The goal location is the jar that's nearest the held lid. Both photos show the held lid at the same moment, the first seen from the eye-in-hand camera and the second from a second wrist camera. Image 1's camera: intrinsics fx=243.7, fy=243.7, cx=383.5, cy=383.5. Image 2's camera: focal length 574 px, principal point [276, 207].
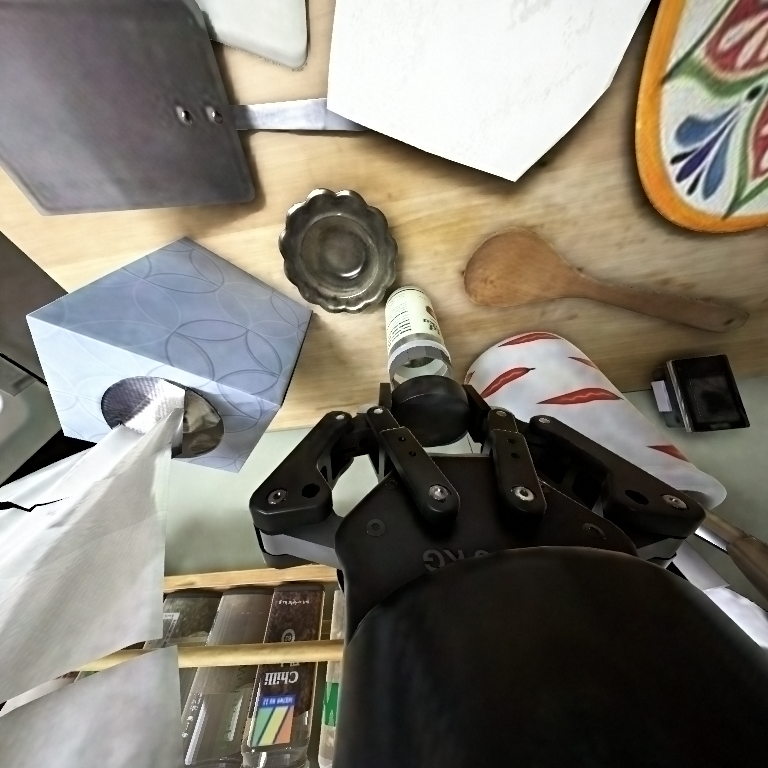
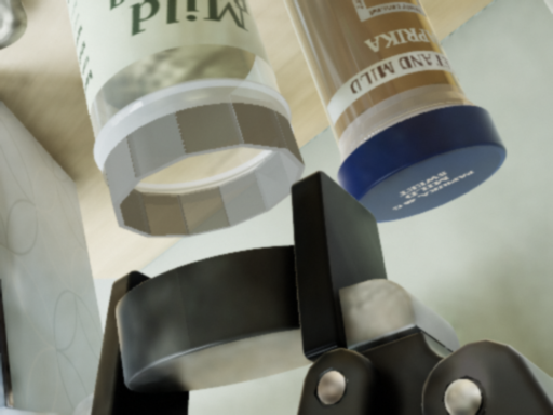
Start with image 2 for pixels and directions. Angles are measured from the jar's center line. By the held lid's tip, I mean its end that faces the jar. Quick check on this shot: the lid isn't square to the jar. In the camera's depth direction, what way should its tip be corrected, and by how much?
Toward the camera, 2°
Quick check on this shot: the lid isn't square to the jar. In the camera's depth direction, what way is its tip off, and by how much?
Away from the camera, 2°
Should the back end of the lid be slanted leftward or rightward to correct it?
It should be slanted rightward.
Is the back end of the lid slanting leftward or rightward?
It slants leftward.
